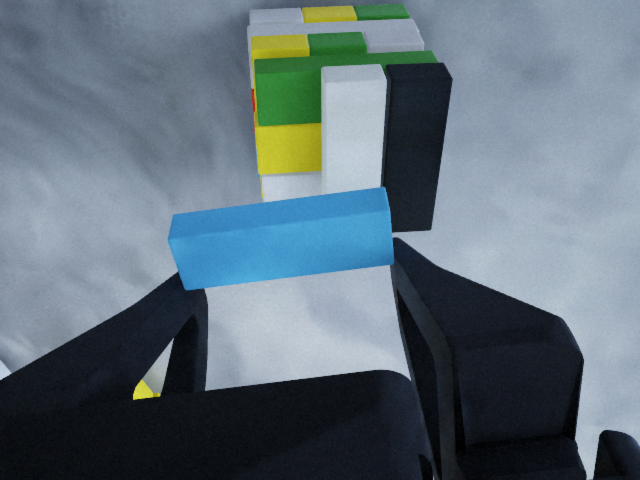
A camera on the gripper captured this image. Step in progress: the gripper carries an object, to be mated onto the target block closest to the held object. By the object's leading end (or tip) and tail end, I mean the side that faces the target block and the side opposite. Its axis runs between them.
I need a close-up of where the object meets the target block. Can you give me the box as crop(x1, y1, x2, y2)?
crop(120, 40, 440, 360)
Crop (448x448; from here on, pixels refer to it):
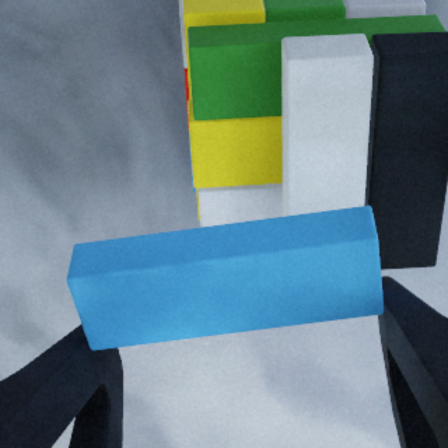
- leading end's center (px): [228, 260]
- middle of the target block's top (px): [236, 154]
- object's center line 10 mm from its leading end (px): [228, 297]
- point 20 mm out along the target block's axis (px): [243, 209]
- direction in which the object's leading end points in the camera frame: [-0.04, -0.62, 0.78]
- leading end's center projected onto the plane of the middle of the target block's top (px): [218, 144]
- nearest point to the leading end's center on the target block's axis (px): [250, 271]
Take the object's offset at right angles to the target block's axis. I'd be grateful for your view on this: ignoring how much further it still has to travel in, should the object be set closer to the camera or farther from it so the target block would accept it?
farther
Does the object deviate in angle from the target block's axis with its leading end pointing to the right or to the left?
right
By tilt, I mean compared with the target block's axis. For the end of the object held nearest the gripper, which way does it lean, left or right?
left
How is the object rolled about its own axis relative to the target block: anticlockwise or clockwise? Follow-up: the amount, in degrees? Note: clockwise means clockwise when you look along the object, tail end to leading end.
anticlockwise, 6°
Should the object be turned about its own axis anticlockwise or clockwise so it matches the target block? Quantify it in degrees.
clockwise, 6°
